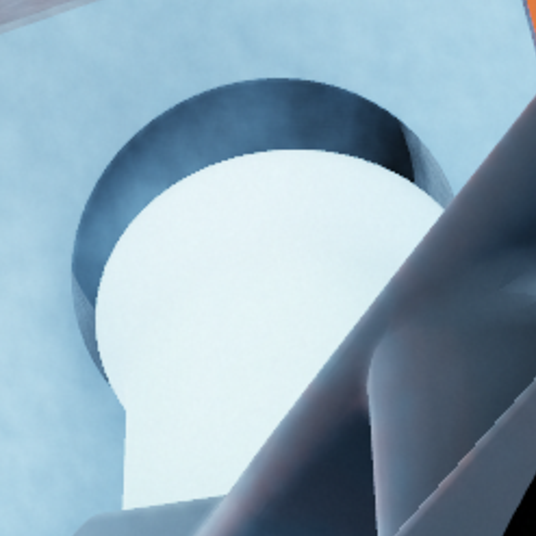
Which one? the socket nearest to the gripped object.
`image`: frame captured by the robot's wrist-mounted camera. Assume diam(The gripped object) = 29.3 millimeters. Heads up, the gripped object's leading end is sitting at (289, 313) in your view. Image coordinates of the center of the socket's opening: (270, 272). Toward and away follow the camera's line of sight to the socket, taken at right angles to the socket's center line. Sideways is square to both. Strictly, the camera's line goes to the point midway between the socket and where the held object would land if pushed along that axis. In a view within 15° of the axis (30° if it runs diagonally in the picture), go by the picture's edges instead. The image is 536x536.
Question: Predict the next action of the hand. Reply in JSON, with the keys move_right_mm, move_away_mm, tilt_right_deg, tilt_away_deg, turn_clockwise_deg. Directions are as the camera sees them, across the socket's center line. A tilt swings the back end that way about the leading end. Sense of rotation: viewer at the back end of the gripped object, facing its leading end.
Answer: {"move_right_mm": 0.0, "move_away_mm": -0.7, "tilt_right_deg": 11, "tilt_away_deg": -10, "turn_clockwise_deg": 0}
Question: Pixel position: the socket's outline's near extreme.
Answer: (188, 98)
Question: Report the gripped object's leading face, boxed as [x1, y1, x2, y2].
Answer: [96, 144, 481, 465]
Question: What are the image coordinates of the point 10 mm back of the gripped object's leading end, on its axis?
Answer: (296, 390)
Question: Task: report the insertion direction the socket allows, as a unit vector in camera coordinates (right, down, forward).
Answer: [-0.11, -0.30, 0.95]
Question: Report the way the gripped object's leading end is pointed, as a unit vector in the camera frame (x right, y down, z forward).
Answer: [0.00, -0.52, 0.86]
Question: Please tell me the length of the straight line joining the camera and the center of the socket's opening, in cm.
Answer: 15.5 cm
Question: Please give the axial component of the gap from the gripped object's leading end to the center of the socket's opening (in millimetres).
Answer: 7.8 mm
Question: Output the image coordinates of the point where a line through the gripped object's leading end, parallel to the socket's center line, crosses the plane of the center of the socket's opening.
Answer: (273, 279)
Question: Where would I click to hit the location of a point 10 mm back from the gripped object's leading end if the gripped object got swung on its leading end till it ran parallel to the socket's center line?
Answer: (312, 361)
